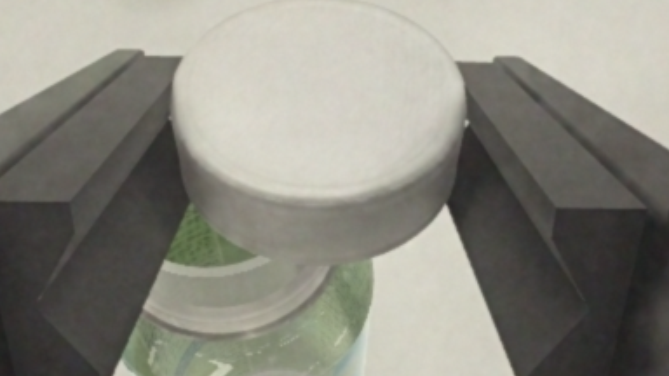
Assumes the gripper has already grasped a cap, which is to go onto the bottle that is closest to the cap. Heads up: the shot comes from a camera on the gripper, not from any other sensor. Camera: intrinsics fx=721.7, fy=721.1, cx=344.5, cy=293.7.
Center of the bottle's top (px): (213, 178)
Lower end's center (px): (319, 152)
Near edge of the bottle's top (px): (222, 277)
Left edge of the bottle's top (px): (99, 191)
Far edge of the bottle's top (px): (205, 91)
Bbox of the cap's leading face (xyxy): [180, 59, 455, 266]
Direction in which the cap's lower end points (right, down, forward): [-0.03, 0.52, 0.85]
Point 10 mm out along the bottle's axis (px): (203, 139)

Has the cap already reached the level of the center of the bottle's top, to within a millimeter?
No
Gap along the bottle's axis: 0.76 cm
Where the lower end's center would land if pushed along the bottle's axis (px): (319, 181)

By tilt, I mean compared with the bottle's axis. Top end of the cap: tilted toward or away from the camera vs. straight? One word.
away

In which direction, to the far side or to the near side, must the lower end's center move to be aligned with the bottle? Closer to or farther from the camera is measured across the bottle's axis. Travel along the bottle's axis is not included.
Far side

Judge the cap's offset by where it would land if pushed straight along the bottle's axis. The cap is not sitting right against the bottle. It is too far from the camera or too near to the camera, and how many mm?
Too near to the camera, by 2.8 mm.
